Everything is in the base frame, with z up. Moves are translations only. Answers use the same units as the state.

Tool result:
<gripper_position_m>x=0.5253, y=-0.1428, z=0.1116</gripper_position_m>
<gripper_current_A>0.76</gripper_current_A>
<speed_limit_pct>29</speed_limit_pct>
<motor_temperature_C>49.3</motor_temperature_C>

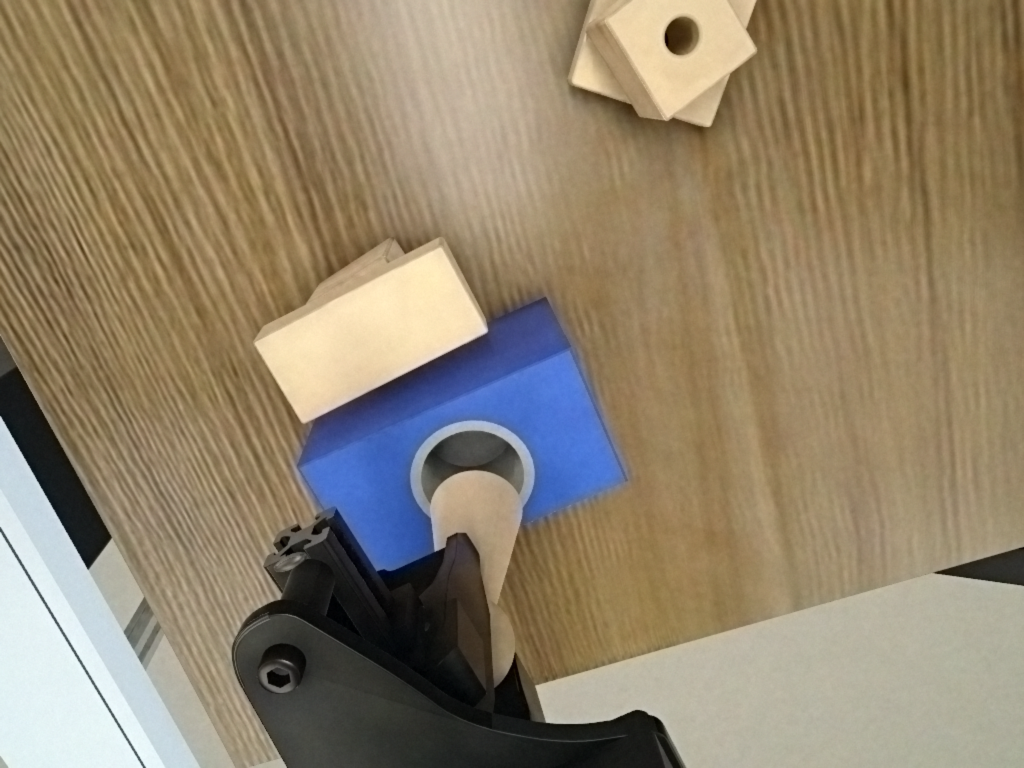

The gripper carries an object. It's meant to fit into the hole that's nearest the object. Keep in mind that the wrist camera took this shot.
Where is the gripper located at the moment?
x=0.5253, y=-0.1428, z=0.1116

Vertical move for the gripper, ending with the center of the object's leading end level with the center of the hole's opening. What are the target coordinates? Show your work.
Now at x=0.5253, y=-0.1428, z=0.1116
Move by x=0.0000, y=0.0000, z=-0.0174
x: 0.5253 + 0.0000 = 0.5253
y: -0.1428 + 0.0000 = -0.1428
z: 0.1116 - 0.0174 = 0.0942
Answer: x=0.5253, y=-0.1428, z=0.0942

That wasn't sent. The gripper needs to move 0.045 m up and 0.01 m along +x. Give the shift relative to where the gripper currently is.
x=0.0100, y=0.0000, z=0.0450
